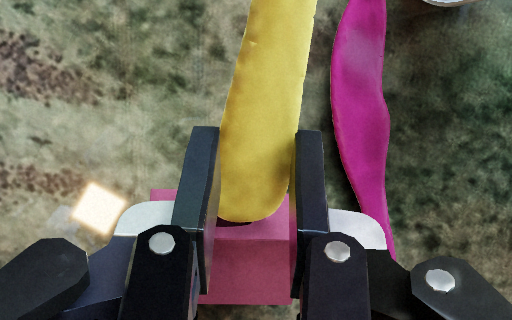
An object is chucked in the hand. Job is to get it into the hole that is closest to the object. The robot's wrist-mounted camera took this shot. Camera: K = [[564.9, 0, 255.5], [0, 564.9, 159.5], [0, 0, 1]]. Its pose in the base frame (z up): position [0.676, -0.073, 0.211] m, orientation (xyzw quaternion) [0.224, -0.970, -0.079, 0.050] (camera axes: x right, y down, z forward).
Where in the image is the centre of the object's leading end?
[242, 219]
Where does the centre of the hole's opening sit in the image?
[213, 219]
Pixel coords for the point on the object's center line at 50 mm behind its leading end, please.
[257, 104]
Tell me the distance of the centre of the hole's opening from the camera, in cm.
17.4 cm
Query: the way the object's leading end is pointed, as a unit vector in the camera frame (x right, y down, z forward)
[-0.09, 0.63, 0.77]
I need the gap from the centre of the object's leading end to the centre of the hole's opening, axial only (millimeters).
2 mm
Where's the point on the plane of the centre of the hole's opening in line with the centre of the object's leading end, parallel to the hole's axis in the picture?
[241, 223]
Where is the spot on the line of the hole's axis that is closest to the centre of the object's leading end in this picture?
[213, 215]
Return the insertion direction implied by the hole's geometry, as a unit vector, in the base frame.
[-0.28, 0.79, -0.54]
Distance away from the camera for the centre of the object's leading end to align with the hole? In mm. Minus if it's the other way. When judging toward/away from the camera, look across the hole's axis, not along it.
0
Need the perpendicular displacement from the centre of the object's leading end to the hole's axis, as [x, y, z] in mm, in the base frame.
[8.4, 2.6, -0.5]
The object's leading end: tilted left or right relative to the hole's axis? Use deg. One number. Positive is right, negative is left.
1.7
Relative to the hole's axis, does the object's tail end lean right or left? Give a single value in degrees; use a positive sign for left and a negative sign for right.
1.7
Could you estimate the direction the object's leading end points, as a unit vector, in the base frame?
[-0.29, 0.70, -0.66]
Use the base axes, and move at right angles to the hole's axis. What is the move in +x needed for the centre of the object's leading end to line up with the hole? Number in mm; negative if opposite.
8
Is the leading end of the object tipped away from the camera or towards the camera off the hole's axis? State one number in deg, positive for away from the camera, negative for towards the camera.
8.4
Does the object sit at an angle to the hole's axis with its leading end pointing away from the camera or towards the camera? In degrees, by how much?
away, 8.4 deg
